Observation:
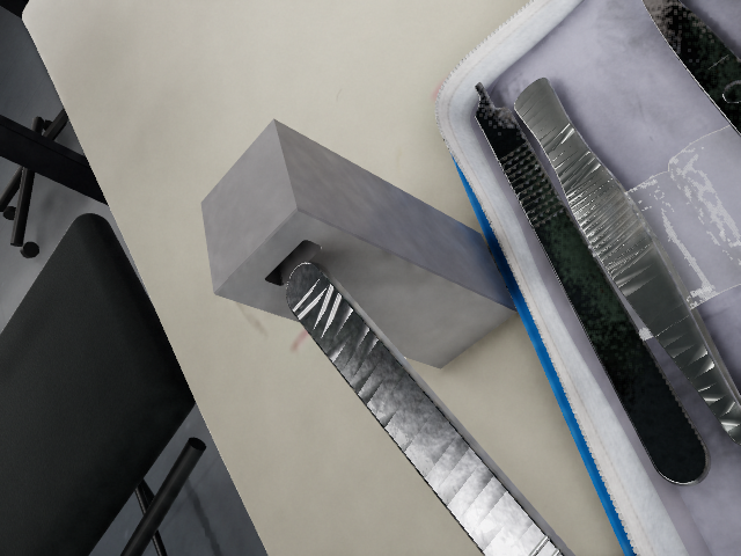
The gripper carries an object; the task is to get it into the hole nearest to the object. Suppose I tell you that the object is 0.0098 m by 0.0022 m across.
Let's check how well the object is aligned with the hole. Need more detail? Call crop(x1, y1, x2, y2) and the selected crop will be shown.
crop(190, 190, 500, 500)
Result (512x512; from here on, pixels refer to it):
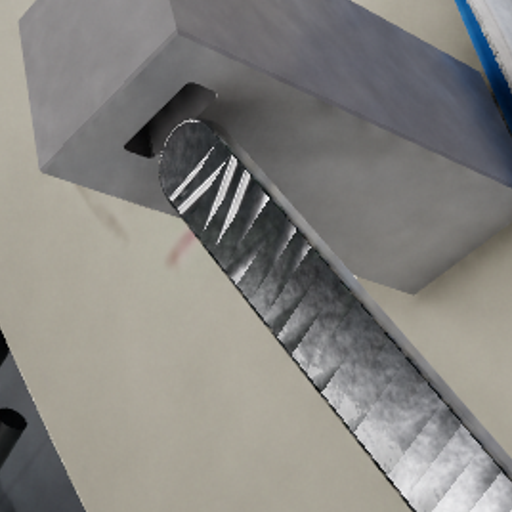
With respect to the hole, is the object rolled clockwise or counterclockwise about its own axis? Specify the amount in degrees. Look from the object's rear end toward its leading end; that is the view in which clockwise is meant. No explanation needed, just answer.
Counterclockwise, 2.2 deg
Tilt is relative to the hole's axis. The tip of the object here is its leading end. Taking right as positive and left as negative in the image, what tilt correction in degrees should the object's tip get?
18.7°
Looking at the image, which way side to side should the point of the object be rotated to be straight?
Right
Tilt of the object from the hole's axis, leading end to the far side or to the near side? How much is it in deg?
Far side, 6.7 deg
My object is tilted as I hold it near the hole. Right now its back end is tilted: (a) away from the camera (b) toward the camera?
b
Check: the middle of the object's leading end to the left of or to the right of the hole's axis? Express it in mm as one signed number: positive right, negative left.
-0.1
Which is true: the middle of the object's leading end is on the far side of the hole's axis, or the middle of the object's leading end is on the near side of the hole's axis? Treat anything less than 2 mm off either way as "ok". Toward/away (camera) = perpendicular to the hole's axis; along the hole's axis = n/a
ok
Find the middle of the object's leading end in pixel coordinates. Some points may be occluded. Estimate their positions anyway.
[173, 137]
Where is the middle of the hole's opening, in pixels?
[170, 121]
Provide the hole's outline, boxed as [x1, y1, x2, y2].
[120, 80, 221, 160]
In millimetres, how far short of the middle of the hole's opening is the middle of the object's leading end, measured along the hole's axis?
2.2 mm
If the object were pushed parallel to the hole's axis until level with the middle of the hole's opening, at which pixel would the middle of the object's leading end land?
[169, 122]
